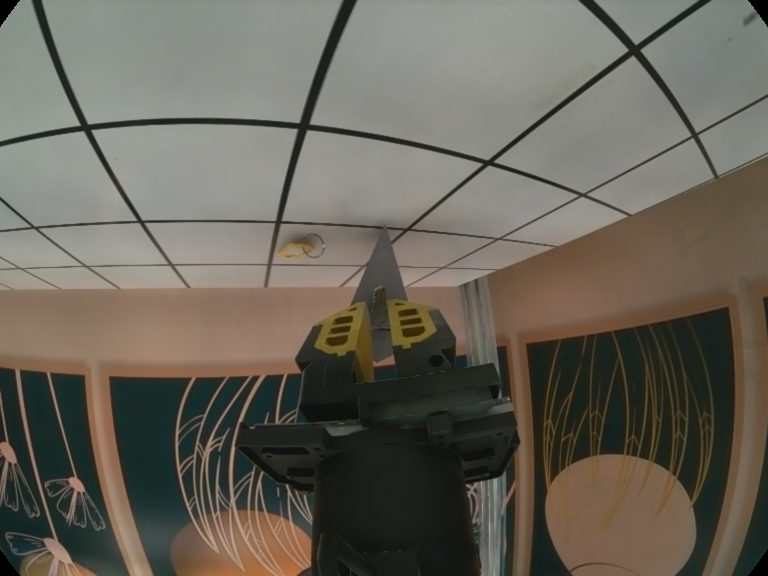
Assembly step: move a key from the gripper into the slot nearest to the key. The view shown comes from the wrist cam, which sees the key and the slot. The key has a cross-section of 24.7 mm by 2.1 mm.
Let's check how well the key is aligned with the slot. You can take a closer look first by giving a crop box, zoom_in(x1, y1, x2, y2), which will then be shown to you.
zoom_in(330, 260, 450, 380)
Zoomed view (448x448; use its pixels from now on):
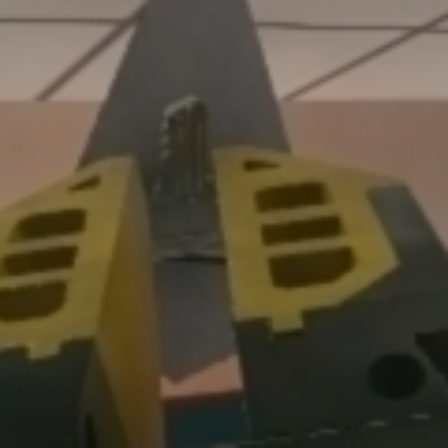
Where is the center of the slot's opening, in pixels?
(183, 250)
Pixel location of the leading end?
(184, 250)
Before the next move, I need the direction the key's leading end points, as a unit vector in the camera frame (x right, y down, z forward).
[-0.01, 0.51, 0.86]
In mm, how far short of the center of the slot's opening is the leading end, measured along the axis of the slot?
Hard to tell from nearly end-on: roughly 0 to 18 mm. A look from the side would help.
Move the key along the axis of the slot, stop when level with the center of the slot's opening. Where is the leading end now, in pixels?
(184, 253)
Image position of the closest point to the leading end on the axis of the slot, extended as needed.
(184, 248)
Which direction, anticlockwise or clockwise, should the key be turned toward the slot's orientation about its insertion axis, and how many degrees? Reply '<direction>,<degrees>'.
clockwise,14
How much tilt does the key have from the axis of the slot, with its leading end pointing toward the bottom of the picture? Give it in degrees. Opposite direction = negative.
19
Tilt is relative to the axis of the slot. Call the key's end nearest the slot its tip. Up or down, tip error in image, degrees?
Down 19°
